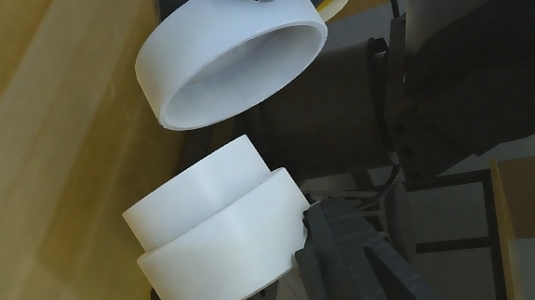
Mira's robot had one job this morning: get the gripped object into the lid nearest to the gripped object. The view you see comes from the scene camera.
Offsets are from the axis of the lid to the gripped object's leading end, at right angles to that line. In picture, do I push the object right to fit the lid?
Yes
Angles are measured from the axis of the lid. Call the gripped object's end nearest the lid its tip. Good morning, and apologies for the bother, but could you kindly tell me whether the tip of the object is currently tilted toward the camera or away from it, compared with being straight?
Toward
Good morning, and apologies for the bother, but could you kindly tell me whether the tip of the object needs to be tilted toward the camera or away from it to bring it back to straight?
Away
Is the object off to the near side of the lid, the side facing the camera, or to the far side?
far
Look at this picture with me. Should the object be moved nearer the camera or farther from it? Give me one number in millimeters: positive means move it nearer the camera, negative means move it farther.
+9.5 mm
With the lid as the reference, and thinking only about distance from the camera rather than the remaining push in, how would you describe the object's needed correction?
Closer to the camera
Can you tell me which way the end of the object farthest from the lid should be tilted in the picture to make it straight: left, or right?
Left
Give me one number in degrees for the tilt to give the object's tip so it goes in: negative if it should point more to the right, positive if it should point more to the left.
-6°
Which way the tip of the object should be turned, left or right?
It should be turned to the right.
